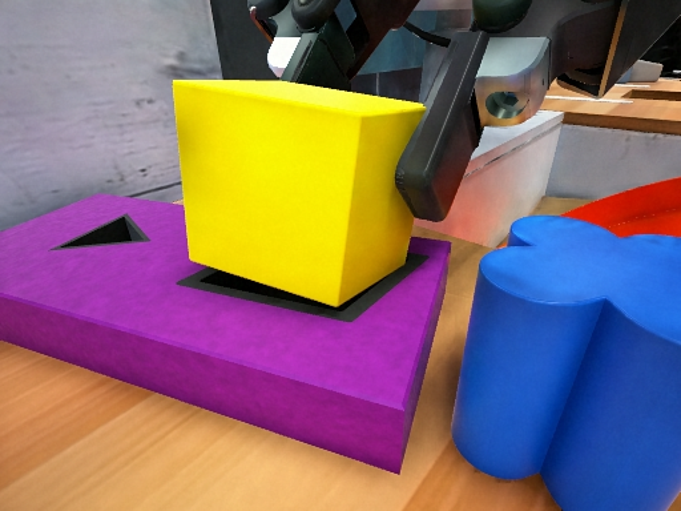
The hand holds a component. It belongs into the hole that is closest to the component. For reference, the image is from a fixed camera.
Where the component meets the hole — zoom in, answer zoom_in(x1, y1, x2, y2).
zoom_in(140, 40, 530, 430)
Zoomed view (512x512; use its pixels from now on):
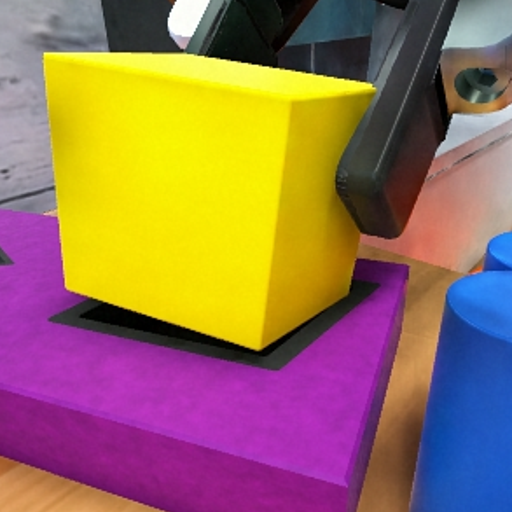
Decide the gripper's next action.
Tilt the component's rear end 8° left, pivoting on its lower end. Shift the component 1 mm right and 4 mm away from the camera. Then guide it straight in.
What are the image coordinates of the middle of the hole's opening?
(220, 301)
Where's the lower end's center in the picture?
(213, 292)
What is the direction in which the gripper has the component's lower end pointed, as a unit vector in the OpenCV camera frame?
[-0.11, 0.87, 0.48]
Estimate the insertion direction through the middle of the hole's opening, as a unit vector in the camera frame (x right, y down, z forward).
[0.03, 0.87, 0.49]
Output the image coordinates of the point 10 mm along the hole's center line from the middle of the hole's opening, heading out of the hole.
(217, 257)
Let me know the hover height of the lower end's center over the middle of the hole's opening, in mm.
4 mm
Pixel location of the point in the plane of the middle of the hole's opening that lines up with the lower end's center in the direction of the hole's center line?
(215, 311)
